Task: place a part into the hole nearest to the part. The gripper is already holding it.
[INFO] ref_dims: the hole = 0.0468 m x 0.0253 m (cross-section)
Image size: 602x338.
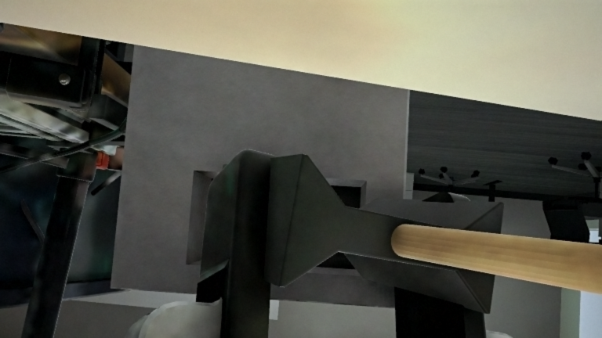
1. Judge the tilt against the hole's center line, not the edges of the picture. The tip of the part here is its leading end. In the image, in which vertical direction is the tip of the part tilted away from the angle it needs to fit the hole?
Up
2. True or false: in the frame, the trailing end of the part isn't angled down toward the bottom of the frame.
False
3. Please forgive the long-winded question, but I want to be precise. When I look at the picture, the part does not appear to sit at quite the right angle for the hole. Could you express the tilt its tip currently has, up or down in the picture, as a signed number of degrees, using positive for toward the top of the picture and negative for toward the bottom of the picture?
+4°
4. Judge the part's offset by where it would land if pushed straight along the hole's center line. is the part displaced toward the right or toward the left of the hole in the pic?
toward the right
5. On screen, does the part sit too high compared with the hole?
No
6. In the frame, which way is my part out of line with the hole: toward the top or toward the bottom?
bottom
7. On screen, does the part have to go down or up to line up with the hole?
Up
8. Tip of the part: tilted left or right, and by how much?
Left by 27°
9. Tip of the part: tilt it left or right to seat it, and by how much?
Right by 27°
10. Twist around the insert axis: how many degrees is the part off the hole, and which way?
7°, clockwise
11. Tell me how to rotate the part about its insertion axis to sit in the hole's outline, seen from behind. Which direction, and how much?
Counterclockwise, 7 degrees
